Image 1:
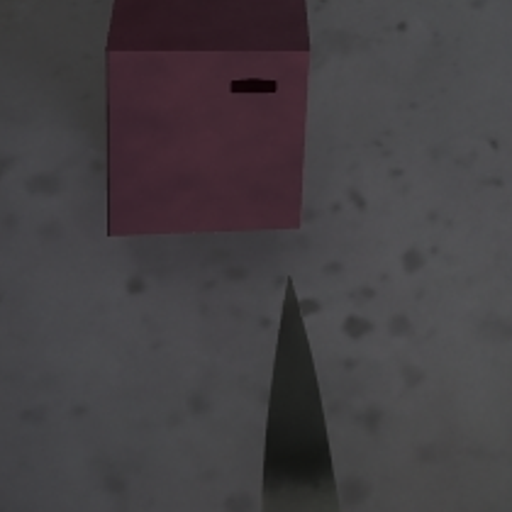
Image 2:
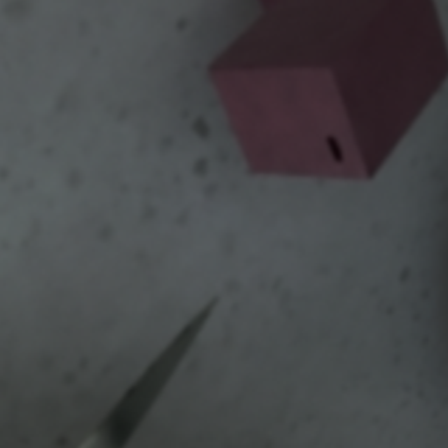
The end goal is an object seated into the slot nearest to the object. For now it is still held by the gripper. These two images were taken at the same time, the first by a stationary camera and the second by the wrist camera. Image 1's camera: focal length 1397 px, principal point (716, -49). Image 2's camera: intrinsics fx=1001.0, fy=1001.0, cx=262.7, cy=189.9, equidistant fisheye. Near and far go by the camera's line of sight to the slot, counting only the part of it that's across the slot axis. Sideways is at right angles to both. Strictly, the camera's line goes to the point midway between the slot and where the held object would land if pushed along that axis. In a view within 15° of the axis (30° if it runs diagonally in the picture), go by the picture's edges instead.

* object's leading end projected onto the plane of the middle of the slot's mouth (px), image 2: (325, 163)
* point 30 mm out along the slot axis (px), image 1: (256, 232)
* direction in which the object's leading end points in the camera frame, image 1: [-0.30, -0.35, 0.89]
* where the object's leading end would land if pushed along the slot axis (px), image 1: (280, 108)
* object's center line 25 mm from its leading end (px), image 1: (296, 443)

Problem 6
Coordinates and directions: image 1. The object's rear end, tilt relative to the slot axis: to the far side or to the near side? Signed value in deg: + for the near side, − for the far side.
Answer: 4
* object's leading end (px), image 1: (289, 277)
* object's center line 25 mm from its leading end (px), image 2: (128, 415)
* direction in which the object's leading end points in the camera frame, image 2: [0.47, -0.60, 0.65]

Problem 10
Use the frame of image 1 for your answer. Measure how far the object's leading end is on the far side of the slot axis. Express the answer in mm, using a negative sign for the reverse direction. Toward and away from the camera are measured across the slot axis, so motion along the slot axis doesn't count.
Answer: 3.4

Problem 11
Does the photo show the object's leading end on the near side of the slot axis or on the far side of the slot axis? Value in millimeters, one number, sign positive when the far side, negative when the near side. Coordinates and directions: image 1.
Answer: 3.4
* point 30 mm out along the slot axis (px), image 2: (239, 267)
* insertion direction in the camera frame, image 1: [-0.30, -0.41, 0.86]

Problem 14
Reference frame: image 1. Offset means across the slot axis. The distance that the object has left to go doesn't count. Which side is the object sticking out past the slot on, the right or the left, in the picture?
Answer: right

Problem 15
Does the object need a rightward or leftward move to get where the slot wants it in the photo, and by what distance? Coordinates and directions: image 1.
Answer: Leftward, 2.9 mm
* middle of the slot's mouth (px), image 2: (335, 149)
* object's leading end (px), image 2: (218, 294)
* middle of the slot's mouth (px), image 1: (253, 85)
